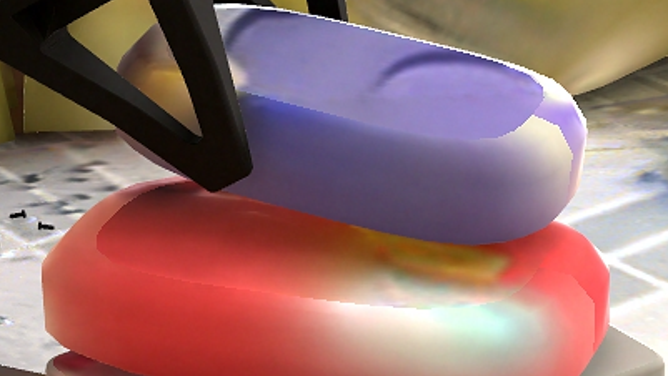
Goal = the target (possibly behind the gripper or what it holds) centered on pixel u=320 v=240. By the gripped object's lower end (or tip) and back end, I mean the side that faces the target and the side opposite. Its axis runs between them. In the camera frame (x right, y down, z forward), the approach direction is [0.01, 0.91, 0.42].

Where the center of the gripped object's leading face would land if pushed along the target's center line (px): (343, 200)
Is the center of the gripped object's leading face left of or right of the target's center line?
Right
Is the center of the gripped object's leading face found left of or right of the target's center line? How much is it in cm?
0.65 cm right
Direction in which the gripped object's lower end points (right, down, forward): [-0.10, 0.88, 0.47]
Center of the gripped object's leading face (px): (342, 164)
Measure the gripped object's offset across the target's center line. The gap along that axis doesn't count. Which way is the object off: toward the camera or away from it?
Away from the camera, 27.1 mm.
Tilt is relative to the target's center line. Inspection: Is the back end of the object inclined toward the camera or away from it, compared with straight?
The back end is inclined 3° toward the camera.
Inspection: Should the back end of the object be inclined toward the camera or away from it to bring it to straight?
The back end should be inclined 3° away from the camera.
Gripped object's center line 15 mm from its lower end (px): (346, 116)
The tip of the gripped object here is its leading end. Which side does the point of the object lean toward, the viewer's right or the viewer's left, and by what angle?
The viewer's left, 7°
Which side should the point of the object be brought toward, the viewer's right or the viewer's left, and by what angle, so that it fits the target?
The viewer's right, 7°
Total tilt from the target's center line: 7 degrees
